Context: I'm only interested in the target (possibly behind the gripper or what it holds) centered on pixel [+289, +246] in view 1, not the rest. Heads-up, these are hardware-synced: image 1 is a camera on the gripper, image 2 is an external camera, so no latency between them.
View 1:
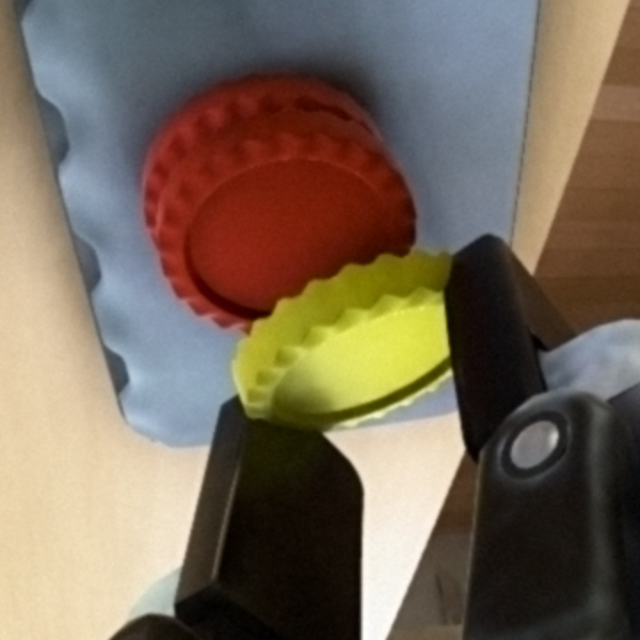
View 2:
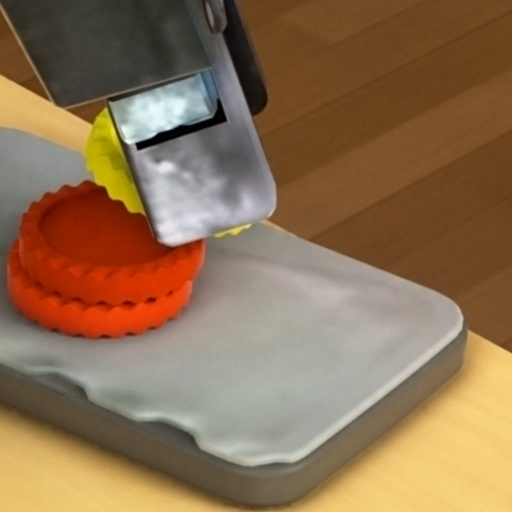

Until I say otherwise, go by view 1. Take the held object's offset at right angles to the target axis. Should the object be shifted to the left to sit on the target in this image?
Yes
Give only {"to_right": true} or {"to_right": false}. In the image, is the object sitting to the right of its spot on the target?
{"to_right": true}
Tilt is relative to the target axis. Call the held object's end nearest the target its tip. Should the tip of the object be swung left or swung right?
It should be swung right.
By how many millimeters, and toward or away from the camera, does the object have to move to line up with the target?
8 mm toward the camera.
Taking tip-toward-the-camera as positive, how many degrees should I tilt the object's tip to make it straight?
-17 degrees
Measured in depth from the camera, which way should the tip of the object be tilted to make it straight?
Away from the camera
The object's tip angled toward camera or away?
toward
